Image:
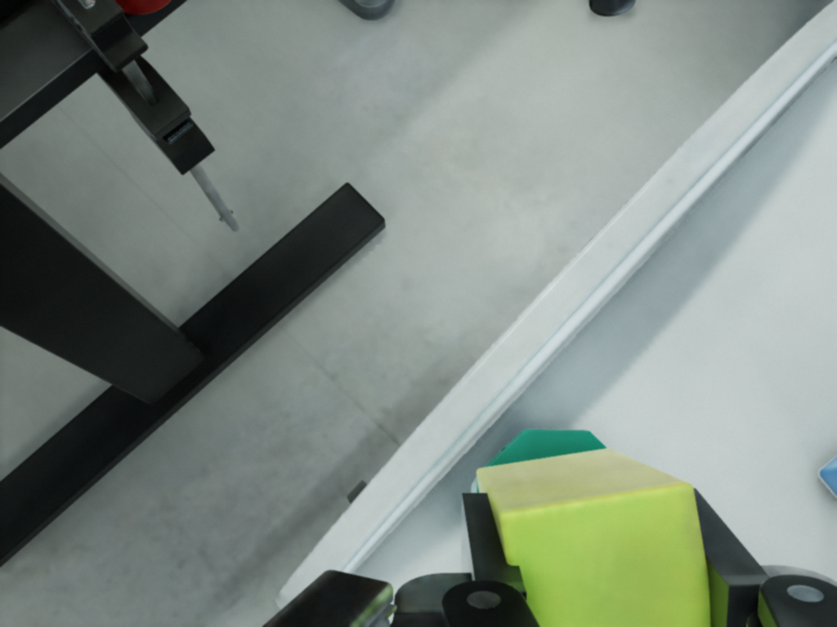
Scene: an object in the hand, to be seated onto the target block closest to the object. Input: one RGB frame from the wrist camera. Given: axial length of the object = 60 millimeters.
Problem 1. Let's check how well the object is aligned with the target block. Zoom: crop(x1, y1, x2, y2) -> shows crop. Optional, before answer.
crop(360, 267, 720, 627)
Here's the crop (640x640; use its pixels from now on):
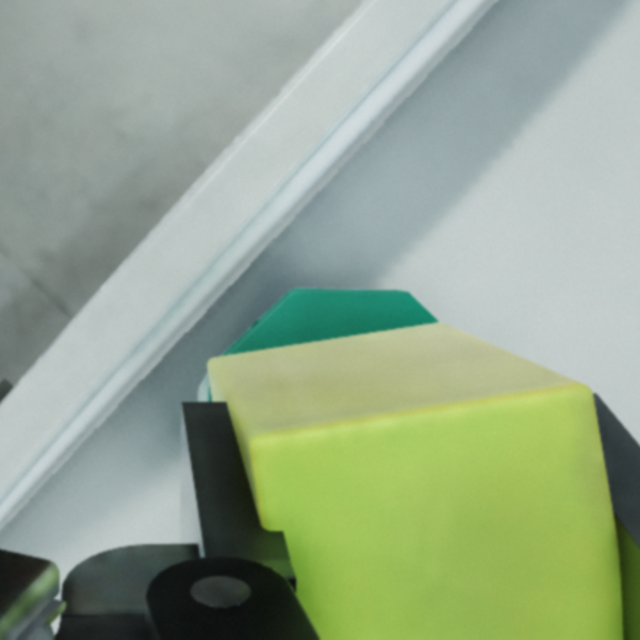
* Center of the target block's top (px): x=352, y=431
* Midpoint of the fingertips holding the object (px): x=386, y=485
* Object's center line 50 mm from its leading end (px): x=426, y=552
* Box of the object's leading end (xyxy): [205, 320, 485, 596]
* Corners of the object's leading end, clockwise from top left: x=205, y=357, x=446, y=320, x=485, y=558, x=242, y=596
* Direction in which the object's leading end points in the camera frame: [0.00, 0.06, 1.00]
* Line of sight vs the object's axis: 13°
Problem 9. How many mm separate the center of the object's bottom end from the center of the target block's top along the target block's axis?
Unclear when looking along the axis: probably 7 to 31 mm. A look from the side would settle it.
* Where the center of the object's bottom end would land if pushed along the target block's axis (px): x=329, y=461
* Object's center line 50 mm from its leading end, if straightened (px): x=413, y=442
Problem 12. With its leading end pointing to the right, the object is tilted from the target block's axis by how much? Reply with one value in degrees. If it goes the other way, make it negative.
-1
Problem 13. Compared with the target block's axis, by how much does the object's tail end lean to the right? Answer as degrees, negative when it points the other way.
1
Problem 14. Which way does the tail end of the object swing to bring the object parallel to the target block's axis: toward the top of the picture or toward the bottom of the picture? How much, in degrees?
Up, 11°
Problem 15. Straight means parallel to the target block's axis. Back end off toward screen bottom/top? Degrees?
Toward screen bottom, 11°
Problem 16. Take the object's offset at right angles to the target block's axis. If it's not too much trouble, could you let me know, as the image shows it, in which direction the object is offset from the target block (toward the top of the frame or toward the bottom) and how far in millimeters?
Toward the bottom of the frame, 3.9 mm
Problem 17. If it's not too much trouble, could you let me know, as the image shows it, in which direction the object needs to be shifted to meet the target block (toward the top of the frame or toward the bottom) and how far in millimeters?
Toward the top of the frame, 3.9 mm
